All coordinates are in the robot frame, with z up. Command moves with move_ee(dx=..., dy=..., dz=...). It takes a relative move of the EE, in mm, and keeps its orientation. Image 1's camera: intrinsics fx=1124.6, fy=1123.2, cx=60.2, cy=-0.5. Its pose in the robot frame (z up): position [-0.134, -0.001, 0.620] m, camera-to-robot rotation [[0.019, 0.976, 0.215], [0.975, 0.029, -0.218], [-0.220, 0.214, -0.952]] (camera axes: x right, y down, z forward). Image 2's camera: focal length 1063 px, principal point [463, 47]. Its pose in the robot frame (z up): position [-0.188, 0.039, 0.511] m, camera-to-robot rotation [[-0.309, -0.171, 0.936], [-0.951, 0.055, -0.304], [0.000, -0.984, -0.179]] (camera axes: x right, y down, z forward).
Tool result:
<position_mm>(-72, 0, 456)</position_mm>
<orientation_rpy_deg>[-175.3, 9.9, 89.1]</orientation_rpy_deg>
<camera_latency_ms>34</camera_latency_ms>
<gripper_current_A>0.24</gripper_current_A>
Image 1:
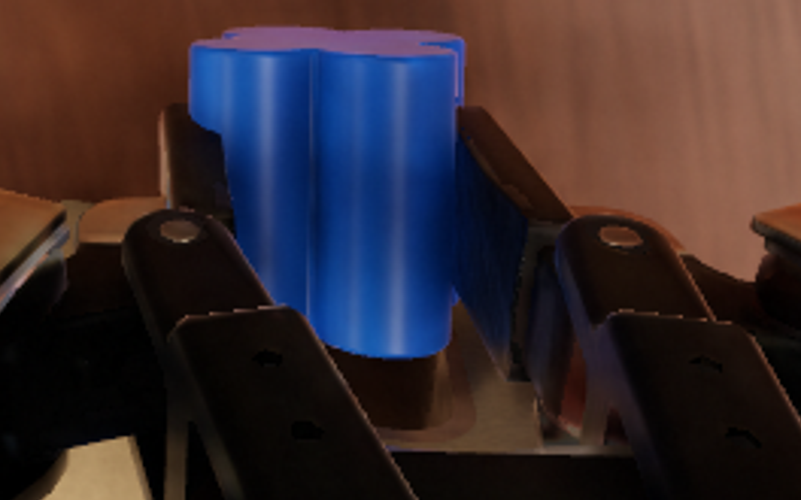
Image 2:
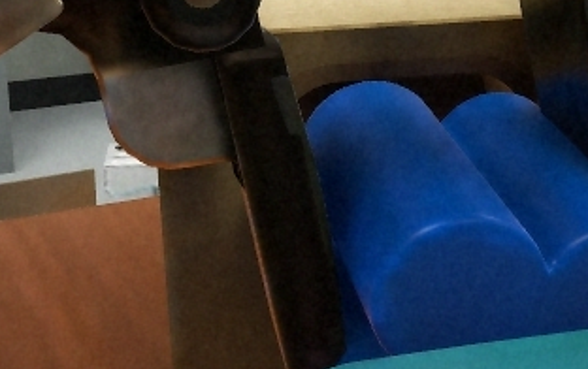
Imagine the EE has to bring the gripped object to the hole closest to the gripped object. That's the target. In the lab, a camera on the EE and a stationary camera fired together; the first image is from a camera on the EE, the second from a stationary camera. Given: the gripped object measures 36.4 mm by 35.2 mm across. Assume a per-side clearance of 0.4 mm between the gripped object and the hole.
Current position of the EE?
(-72, 0, 456)

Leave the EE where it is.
move_ee(dx=0, dy=0, dz=0)

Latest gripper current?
0.24 A
